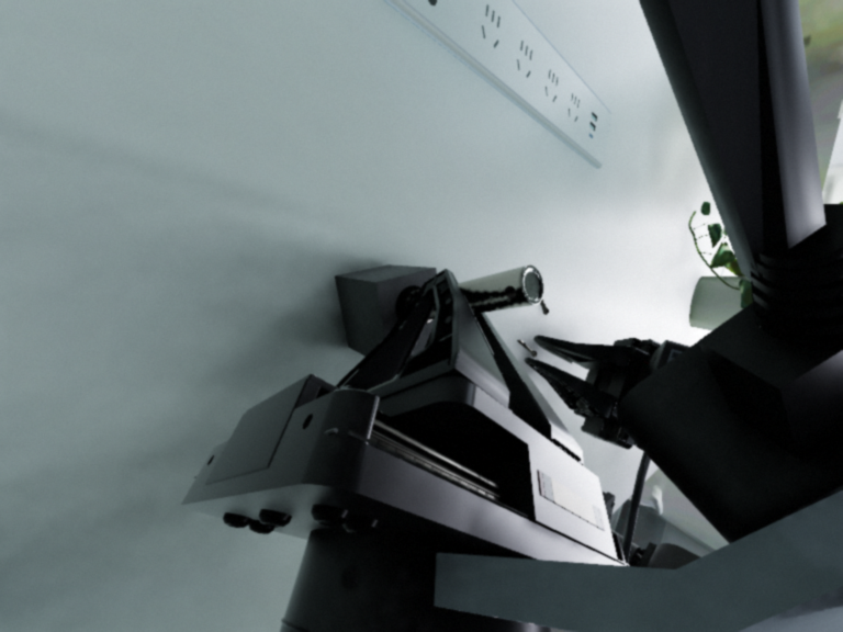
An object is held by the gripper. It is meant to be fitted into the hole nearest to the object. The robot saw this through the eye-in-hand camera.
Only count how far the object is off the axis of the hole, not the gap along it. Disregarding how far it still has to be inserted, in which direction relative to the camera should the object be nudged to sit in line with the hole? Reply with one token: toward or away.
toward
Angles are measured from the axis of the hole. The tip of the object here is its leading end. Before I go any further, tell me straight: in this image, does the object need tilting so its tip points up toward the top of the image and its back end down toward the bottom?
Yes
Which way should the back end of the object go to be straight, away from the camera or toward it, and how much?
Away from the camera, 3 degrees.
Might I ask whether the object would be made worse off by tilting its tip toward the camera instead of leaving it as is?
No
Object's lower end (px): (419, 307)
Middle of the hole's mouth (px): (412, 306)
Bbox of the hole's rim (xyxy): [395, 285, 428, 326]
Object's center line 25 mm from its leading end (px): (454, 300)
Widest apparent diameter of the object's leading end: 35 px
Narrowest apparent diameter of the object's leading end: 27 px
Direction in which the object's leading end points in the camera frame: [-0.62, 0.10, 0.78]
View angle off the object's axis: 39 deg
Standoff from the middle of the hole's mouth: 2.8 mm
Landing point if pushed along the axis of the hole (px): (415, 306)
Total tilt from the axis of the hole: 15 deg
